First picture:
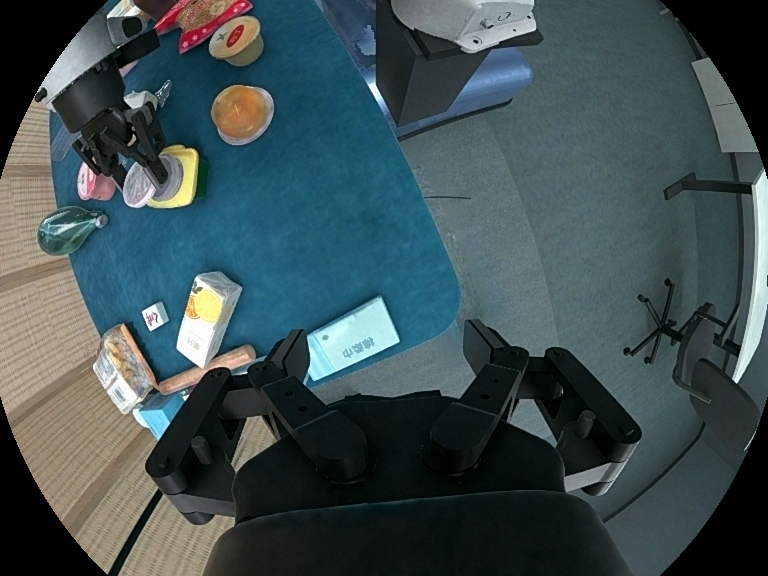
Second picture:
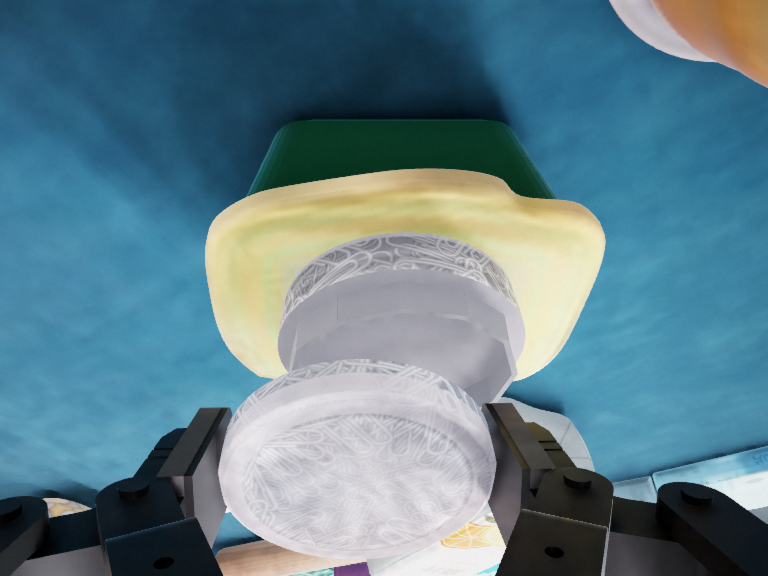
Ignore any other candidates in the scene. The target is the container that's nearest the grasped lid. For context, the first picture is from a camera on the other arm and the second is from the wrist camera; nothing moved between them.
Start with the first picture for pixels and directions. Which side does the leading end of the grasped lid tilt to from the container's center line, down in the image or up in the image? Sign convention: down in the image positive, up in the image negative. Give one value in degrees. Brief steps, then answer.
Leading end at [143, 183]
10 mm back along its center line: [137, 180]
If it were straight, that would be at [137, 182]
The difference has a component of 1.8 px up in the image
At about 0.84 px/mm, that's 1.8 / 0.84 = 2.1 mm
Its rear end leans asin(2.1 / 10) = 12° that way, so its leading end points down in the image
Answer: 12

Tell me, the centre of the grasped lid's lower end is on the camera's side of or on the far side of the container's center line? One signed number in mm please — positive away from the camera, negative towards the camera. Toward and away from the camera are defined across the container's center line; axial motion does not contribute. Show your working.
The first picture: leading end at [143, 183], container at [157, 177]
The second picture: leading end at [358, 453], container at [403, 379]
Let g be the gap along the axis, d the offset away from the first picture's camera, and s the offset downward in the first picture
s ≈ 9.0 mm
In the first picture it looks 18.0 mm out along the axis: 0.72 g + 0.7 d - 0.01 s = 18.0
In the second picture it looks -11.6 mm across the axis (right is positive): -0.97 d - 0.26 s = -11.6
Solving: g = 15.8 mm, d = 9.5 mm
Answer: 9.5
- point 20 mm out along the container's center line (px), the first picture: [146, 175]
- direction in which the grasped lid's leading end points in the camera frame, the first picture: [-0.05, -0.04, 1.00]
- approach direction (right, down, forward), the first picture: [-0.03, -0.25, 0.97]
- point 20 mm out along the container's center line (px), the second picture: [407, 456]
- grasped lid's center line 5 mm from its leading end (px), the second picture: [358, 471]
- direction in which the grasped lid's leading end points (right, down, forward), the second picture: [-0.04, -0.61, 0.79]
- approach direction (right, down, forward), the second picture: [-0.03, -0.77, 0.64]
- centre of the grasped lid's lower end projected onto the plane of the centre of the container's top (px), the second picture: [358, 394]
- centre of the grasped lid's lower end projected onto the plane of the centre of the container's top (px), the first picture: [151, 183]

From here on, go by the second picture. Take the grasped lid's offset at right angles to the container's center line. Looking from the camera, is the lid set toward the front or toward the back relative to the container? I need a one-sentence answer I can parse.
It is set toward the back.

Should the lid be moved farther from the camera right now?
No
